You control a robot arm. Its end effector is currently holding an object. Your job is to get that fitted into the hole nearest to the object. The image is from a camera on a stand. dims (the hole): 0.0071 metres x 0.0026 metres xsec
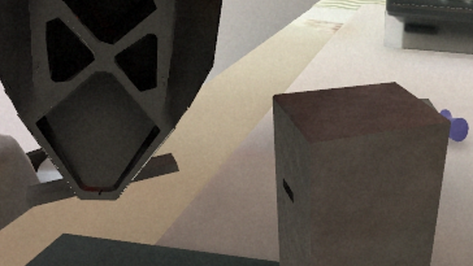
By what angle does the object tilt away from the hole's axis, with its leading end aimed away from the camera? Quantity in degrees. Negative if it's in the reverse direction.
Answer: -1
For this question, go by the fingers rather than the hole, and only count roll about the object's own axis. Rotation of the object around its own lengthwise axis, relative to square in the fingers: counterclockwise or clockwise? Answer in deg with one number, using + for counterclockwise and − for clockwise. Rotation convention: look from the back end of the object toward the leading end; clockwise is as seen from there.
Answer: 6
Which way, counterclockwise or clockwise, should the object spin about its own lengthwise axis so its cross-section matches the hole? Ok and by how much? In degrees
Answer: 7° clockwise
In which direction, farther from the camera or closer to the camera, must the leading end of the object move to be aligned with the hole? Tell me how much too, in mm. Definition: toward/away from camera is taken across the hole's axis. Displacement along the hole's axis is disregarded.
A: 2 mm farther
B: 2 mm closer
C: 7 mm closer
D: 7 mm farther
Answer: A
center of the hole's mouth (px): [287, 189]
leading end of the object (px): [176, 161]
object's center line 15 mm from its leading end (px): [85, 183]
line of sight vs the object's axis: 88°
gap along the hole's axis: 20 mm
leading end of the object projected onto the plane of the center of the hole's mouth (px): [282, 145]
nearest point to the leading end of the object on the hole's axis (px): [184, 210]
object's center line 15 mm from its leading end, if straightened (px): [82, 175]
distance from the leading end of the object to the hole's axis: 10 mm
